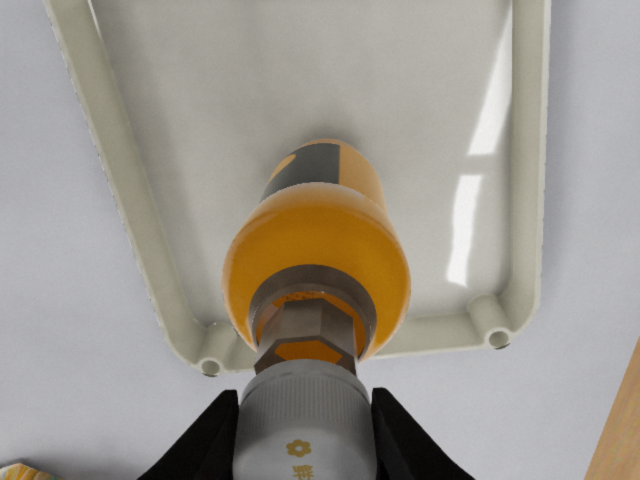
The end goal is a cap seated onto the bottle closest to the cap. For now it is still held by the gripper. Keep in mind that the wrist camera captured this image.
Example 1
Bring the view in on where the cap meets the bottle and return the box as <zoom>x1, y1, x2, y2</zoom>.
<zoom>190, 240, 430, 480</zoom>
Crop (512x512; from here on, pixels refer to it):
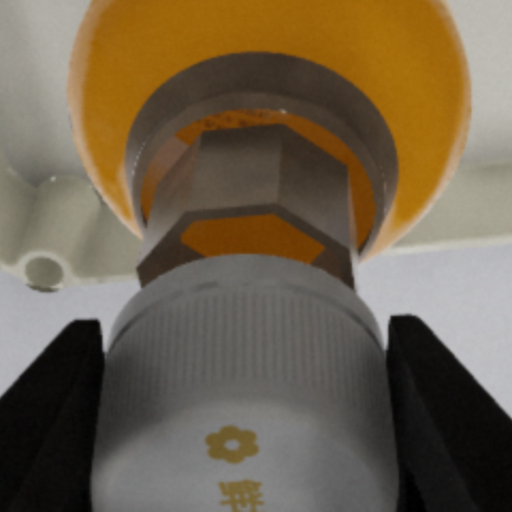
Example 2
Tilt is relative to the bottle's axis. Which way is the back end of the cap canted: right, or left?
It's canted right.
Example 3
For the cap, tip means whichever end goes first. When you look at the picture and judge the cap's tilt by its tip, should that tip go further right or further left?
The tip should go further right.
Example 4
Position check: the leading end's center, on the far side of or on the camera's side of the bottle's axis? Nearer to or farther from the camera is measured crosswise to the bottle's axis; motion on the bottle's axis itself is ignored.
far side
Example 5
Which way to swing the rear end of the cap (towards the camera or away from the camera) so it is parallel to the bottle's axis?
towards
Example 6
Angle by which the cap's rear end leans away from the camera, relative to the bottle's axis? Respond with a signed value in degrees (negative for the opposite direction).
2.1
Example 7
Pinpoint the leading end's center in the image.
(245, 358)
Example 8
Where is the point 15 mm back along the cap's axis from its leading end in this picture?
(245, 475)
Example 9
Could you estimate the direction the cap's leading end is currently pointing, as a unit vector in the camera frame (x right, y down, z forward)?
[-0.02, -0.47, 0.88]
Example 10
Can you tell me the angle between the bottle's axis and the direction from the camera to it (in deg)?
41.4°
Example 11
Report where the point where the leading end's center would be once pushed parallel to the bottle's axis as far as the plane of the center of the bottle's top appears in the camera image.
(248, 336)
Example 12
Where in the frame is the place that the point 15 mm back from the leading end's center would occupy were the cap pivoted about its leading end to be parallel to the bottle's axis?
(234, 470)
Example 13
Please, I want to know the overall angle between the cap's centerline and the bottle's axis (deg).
4.7°
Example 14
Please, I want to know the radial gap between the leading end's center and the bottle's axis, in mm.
6 mm
